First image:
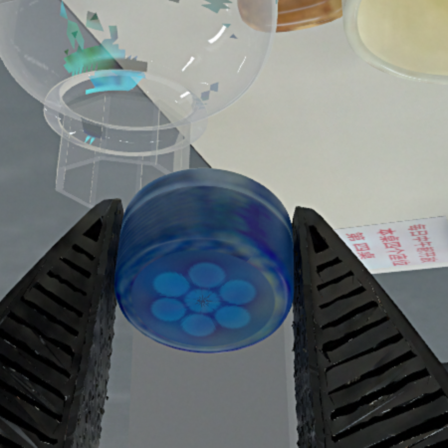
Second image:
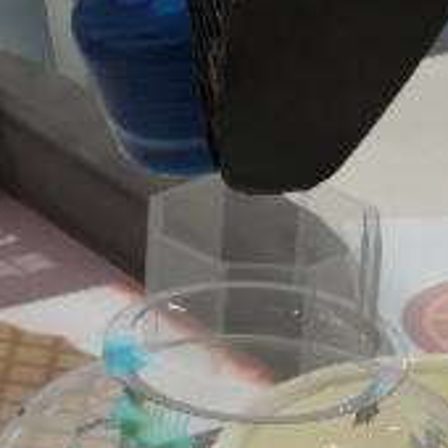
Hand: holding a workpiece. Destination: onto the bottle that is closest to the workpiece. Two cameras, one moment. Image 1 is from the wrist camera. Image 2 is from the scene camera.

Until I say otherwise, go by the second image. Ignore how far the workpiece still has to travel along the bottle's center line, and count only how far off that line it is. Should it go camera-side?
Yes.
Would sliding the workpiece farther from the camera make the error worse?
Yes
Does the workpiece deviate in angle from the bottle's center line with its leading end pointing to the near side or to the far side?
Far side
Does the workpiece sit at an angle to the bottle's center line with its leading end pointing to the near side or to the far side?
Far side
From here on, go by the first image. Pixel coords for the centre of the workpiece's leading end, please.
(206, 232)
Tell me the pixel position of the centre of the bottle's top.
(120, 187)
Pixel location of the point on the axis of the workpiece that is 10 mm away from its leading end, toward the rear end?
(204, 272)
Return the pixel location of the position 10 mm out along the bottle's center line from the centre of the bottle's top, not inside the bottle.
(116, 237)
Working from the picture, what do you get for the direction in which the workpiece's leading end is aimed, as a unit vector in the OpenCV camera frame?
[0.09, -0.62, 0.78]
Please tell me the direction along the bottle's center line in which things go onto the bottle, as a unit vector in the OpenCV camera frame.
[0.05, -0.89, 0.45]
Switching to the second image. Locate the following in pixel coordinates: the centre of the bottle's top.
(264, 220)
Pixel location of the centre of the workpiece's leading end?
(256, 93)
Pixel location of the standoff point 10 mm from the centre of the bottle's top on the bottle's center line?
(269, 132)
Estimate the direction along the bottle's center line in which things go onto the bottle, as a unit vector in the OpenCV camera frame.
[-0.11, 0.92, 0.39]
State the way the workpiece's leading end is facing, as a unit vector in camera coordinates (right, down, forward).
[0.29, 0.80, 0.52]
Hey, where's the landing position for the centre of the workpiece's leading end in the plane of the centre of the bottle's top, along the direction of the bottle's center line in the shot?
(252, 158)
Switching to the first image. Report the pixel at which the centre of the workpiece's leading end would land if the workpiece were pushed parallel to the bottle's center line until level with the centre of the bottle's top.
(207, 194)
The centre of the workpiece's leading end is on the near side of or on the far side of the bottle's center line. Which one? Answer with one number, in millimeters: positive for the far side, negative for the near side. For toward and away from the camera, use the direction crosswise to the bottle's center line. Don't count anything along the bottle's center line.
1
